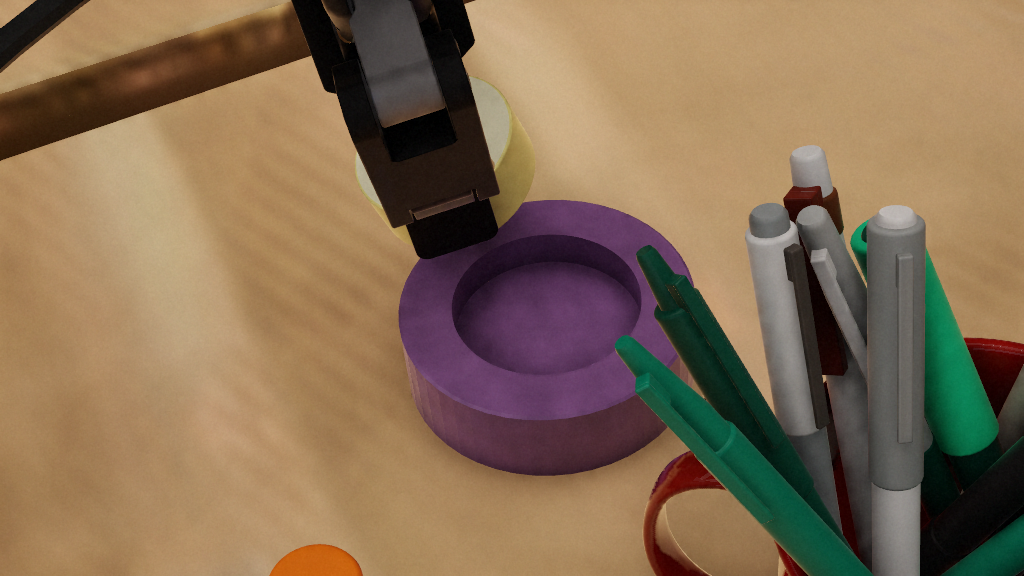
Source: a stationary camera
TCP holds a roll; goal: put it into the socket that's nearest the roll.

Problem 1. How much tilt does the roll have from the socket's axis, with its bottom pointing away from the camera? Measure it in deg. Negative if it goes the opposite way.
8

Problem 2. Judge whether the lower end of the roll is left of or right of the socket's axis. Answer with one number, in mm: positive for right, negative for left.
-19.7

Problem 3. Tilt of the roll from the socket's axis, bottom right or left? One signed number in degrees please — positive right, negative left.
17

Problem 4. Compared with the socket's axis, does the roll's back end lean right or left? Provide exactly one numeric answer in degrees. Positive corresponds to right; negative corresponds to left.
-17

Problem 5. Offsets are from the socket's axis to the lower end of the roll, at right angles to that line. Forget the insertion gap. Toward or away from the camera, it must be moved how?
Toward the camera

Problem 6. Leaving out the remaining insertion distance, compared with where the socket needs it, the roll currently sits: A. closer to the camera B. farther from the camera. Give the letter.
B
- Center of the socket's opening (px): [546, 302]
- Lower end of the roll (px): [458, 181]
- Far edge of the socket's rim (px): [537, 235]
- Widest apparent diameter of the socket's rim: 190 px
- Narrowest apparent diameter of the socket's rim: 139 px
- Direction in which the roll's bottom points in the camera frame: [0.36, 0.51, 0.78]
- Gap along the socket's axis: 20.9 mm
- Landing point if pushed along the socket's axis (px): [465, 235]
